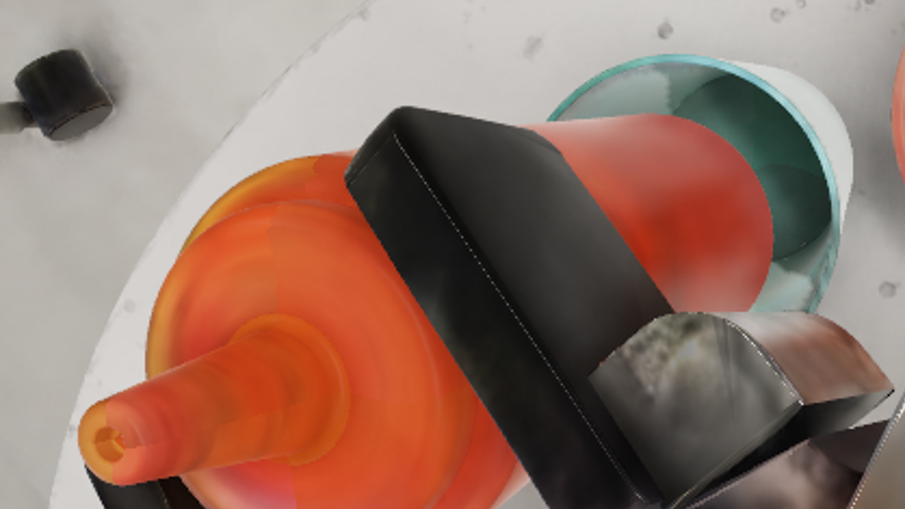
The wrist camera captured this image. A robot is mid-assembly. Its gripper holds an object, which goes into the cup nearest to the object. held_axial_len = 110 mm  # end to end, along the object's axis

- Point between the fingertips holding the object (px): [291, 278]
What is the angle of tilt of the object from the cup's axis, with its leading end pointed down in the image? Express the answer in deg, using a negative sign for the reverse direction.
-1
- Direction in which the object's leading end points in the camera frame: [0.29, -0.19, 0.94]
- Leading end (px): [656, 233]
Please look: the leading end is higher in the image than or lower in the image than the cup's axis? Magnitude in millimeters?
Lower, 1 mm
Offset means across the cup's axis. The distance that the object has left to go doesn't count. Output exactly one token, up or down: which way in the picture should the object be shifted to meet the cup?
up
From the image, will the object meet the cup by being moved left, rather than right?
No
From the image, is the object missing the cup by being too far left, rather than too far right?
Yes
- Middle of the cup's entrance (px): [671, 223]
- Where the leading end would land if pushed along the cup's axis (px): [661, 230]
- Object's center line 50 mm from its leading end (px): [537, 315]
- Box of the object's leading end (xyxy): [543, 112, 774, 350]
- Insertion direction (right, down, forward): [0.29, -0.18, 0.94]
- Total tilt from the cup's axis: 1°
